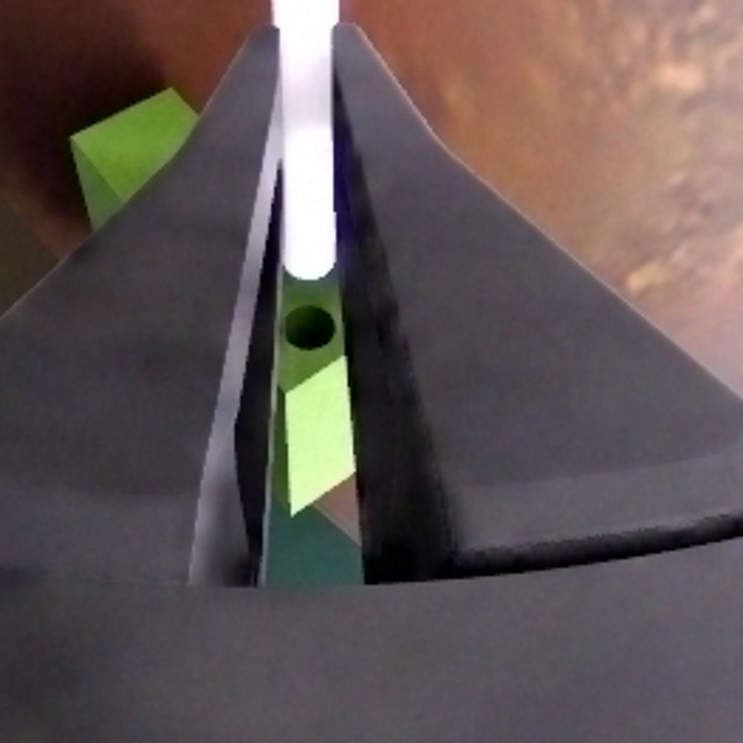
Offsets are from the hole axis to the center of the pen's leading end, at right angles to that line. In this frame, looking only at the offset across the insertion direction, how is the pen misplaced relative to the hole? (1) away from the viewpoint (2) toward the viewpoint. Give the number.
1
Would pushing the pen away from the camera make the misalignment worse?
Yes
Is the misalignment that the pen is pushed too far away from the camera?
Yes
